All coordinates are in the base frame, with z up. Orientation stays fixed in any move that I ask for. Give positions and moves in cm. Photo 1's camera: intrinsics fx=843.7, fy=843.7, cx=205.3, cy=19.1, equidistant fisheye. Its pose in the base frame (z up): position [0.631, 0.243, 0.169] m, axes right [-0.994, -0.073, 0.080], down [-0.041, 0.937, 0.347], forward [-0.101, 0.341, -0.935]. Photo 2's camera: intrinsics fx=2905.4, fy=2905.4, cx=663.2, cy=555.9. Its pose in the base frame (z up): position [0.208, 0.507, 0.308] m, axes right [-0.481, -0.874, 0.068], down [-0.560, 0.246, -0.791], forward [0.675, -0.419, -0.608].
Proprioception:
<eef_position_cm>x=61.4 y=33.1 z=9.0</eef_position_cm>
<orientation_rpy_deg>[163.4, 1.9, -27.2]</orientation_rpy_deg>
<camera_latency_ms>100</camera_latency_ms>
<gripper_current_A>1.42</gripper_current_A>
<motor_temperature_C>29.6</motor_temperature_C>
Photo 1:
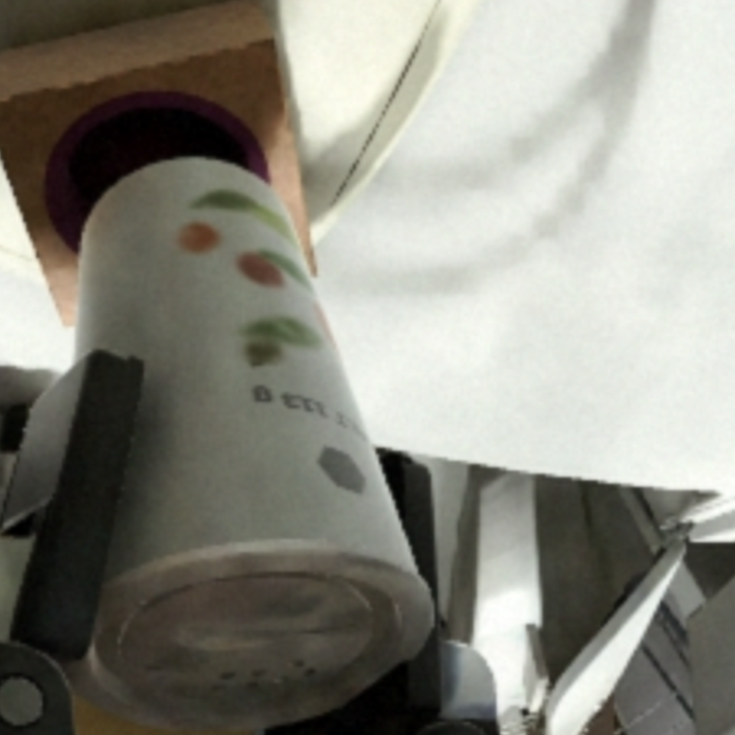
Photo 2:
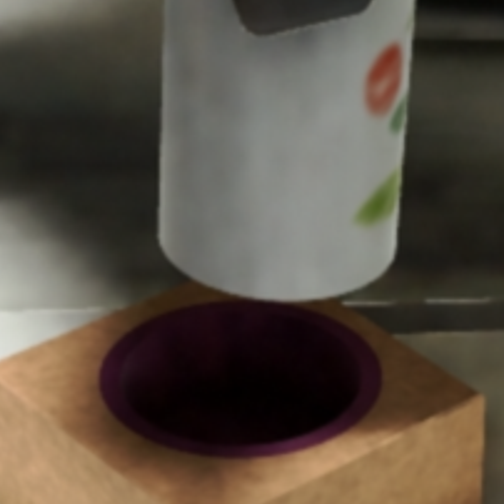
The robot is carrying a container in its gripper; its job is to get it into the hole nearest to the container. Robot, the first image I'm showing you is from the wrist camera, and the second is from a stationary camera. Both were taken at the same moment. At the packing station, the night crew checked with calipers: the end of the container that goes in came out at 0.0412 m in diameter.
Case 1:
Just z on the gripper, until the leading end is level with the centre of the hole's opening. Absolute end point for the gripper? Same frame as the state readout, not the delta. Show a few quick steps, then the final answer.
Now at x=61.4 y=33.1 z=9.0
Move by x=0.0 y=0.0 z=-3.0
x: 61.4 + 0.0 = 61.4
y: 33.1 + 0.0 = 33.1
z: 9.0 - 3.0 = 6.0
Answer: x=61.4 y=33.1 z=6.0
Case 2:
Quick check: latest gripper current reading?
1.42 A
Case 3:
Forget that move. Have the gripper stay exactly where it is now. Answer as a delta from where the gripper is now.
x=0.0 y=0.0 z=0.0
